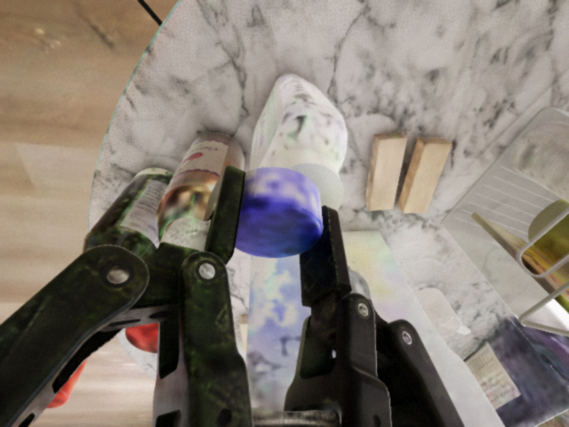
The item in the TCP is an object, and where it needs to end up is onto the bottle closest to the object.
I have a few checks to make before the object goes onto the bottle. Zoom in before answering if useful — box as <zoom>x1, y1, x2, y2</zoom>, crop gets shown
<zoom>140, 20, 410, 290</zoom>
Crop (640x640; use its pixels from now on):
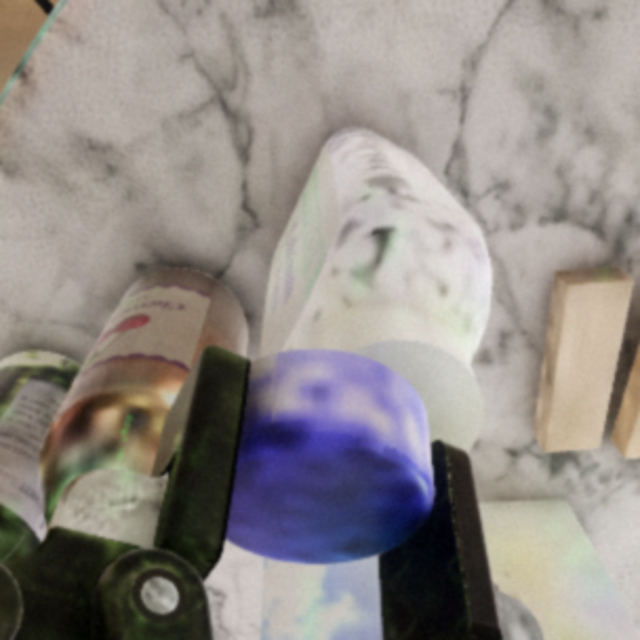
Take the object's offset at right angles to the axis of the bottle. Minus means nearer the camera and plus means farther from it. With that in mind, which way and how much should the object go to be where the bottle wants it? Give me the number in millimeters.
+7 mm
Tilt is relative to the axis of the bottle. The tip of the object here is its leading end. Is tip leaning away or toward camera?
toward
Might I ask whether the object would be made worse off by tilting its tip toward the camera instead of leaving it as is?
Yes
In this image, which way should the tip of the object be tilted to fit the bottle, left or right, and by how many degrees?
Left, 6 degrees
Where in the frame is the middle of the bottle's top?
(392, 424)
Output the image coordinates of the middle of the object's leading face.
(316, 428)
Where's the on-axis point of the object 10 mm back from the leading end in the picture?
(314, 474)
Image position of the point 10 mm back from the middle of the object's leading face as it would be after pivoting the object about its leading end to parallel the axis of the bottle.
(318, 461)
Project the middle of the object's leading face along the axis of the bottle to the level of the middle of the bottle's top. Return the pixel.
(315, 404)
